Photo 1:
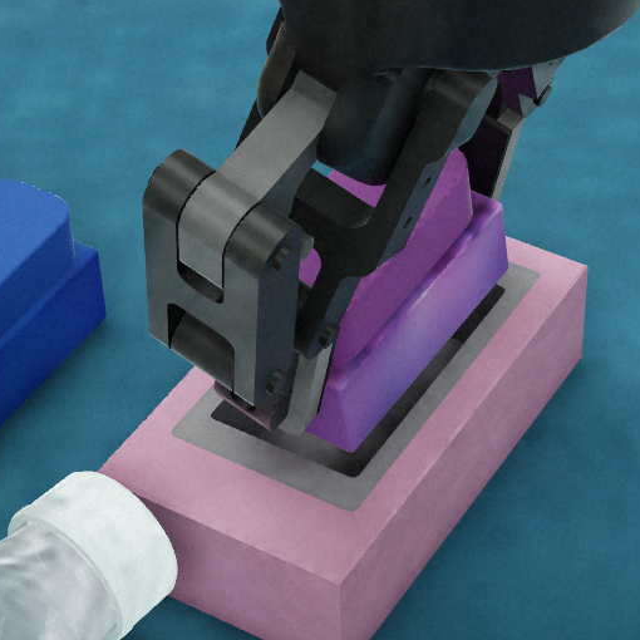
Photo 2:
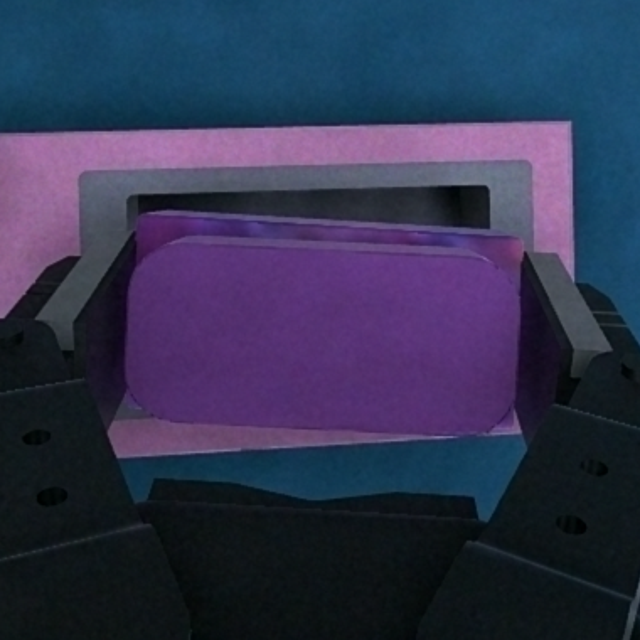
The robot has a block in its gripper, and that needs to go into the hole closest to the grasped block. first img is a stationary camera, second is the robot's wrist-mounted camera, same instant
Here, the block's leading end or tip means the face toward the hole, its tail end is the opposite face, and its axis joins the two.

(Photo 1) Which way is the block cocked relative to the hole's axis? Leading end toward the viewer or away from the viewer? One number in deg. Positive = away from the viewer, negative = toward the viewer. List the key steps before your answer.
If it were straight, the block would be seen about 47° from end-on
It's seen about 43° from end-on
Its tail end leans 47 - 43 = 4° toward the viewer, so its leading end points away from the viewer
=> +4
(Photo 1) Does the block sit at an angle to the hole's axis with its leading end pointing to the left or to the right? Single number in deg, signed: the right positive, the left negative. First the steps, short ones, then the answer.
Leading end at [376, 333]
10 mm back along its center line: [371, 302]
If it were straight, that would be at [376, 299]
The difference has a component of 4.5 px to the left
At about 4.66 px/mm, that's 4.5 / 4.66 = 1.0 mm
Its tail end leans asin(1.0 / 10) = 6° that way, so its leading end points to the right
=> +6
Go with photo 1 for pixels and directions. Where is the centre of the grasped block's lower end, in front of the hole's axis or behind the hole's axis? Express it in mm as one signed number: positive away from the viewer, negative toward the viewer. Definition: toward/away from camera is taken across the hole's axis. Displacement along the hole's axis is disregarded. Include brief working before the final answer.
Leading end at [376, 333], hole at [363, 351]
Gap along the axis ≈ 4.8 mm
Pushed straight in, it lands at [377, 349]
Its miss has a component of 1.2 px away from the viewer
Scale that way ≈ 3.15 px/mm
Offset = 1.2 / 3.15 = 0.4 mm
=> +0.4
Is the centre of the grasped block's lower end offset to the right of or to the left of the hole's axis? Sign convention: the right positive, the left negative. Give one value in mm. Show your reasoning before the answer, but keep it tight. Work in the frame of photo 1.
Leading end at [376, 333], hole at [363, 351]
Gap along the axis ≈ 4.8 mm
Pushed straight in, it lands at [377, 349]
Its miss has a component of 13.9 px to the right
Scale that way ≈ 4.57 px/mm
Offset = 13.9 / 4.57 = 3.0 mm
=> +3.0
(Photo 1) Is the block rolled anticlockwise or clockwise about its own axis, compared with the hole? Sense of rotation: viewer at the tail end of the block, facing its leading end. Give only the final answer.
Clockwise
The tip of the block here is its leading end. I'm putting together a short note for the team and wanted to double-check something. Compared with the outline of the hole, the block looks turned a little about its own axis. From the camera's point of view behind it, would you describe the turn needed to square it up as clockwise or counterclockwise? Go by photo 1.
Counterclockwise
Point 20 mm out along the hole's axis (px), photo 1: [361, 283]
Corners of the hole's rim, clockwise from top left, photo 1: [369, 236], [509, 289], [355, 479], [208, 416]
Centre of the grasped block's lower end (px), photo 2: [327, 304]
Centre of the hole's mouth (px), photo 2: [314, 287]
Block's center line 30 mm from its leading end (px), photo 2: [326, 332]
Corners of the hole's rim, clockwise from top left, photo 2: [126, 194], [489, 183], [493, 375], [131, 394]
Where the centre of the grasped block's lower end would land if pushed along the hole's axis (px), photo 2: [324, 300]
